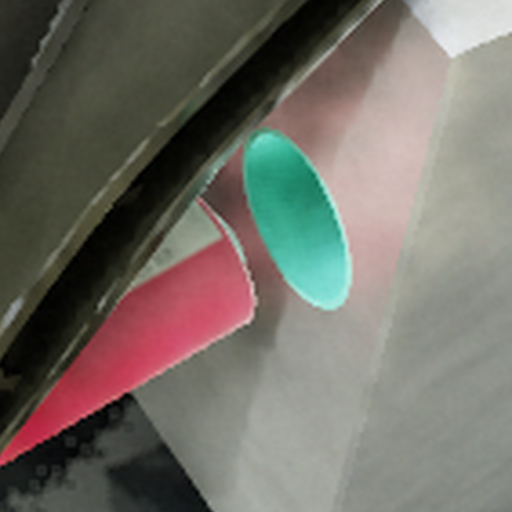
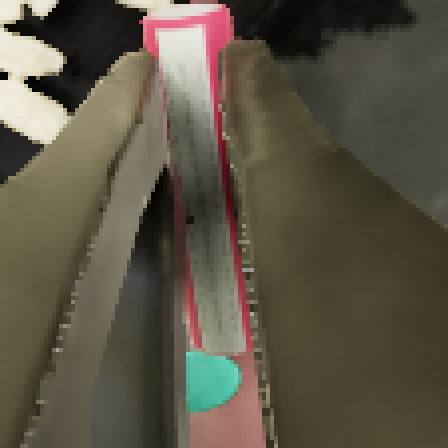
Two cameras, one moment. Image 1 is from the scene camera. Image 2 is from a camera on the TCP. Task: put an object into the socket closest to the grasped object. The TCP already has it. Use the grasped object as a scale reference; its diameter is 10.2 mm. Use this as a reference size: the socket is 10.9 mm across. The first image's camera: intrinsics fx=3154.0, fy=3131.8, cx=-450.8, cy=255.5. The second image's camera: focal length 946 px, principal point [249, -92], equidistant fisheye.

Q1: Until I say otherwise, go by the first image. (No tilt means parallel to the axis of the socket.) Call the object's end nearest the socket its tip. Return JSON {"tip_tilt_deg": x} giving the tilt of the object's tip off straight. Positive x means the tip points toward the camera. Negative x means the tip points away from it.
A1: {"tip_tilt_deg": 7}
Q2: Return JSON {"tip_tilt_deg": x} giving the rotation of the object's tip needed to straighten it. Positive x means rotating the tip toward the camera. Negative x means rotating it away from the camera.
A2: {"tip_tilt_deg": -7}
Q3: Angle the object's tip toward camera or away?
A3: away
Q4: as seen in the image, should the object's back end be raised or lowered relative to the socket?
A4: it should be raised.
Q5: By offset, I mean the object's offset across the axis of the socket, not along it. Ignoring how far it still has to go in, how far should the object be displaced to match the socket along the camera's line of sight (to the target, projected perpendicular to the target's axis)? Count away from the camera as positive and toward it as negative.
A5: -6 mm
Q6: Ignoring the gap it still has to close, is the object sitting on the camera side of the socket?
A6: No
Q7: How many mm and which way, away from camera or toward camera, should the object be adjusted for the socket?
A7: 6 mm toward the camera.
